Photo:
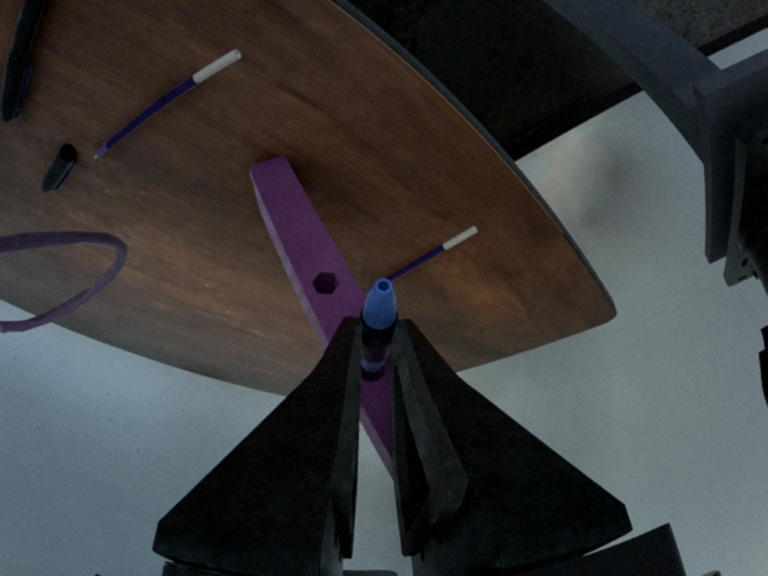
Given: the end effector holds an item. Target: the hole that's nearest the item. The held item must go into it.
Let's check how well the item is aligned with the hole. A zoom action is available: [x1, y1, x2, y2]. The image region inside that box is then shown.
[320, 300, 420, 400]
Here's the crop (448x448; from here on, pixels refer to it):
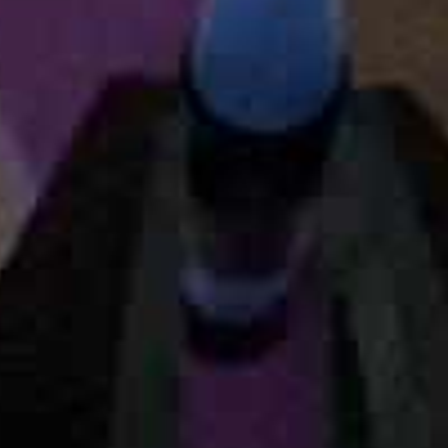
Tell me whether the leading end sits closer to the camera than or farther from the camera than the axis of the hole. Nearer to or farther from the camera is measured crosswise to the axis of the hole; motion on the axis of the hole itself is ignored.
Farther
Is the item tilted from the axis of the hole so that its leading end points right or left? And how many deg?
0°
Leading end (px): [233, 273]
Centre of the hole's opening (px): [227, 297]
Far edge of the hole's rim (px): [236, 231]
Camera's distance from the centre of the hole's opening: 13.3 cm
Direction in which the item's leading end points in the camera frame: [-0.08, 0.51, 0.86]
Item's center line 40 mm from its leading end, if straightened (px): [261, 61]
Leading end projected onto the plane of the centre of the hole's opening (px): [233, 274]
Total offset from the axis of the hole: 2 mm
